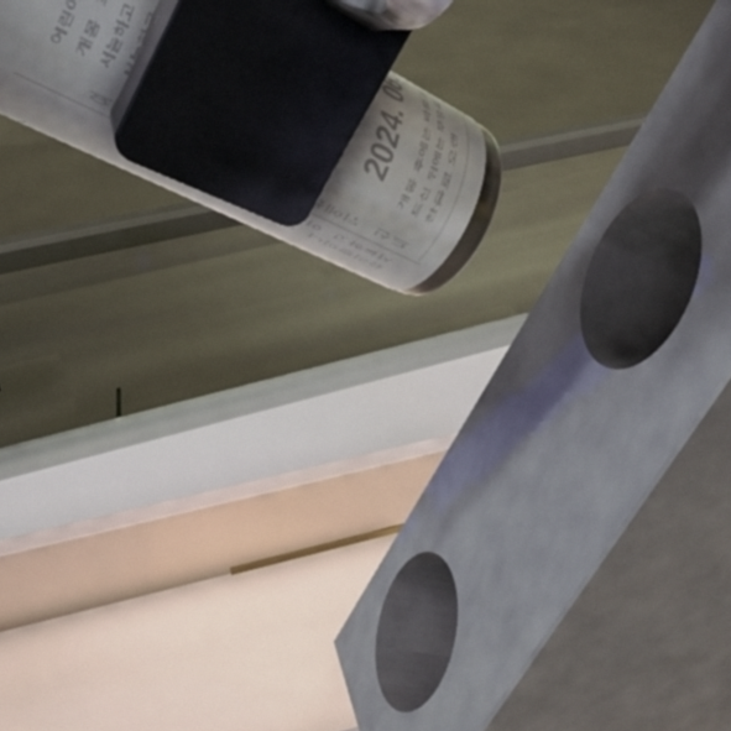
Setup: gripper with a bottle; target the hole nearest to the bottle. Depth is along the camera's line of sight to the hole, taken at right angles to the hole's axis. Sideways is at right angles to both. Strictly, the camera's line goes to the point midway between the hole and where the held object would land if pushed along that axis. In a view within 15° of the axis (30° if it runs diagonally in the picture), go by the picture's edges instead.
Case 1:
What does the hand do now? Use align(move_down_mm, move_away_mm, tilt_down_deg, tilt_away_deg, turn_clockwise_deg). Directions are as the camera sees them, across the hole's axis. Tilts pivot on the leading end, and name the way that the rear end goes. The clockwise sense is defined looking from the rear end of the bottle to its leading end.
align(-1.3, -2.2, 5, 3, 0)
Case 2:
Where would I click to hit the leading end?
[450, 214]
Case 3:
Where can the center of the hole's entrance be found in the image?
[637, 278]
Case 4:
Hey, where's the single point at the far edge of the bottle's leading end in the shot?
[412, 198]
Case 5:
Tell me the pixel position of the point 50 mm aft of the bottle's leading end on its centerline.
[65, 16]
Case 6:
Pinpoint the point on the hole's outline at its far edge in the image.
[590, 260]
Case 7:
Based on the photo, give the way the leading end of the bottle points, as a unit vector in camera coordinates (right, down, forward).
[0.72, 0.28, 0.63]
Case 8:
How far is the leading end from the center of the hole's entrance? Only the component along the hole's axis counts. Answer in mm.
29.6 mm
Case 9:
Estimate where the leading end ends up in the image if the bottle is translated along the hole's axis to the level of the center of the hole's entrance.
[625, 283]
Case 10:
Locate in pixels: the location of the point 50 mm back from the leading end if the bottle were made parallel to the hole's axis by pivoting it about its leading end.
[47, 55]
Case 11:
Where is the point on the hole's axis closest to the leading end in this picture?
[461, 207]
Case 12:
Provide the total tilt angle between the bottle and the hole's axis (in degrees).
6°
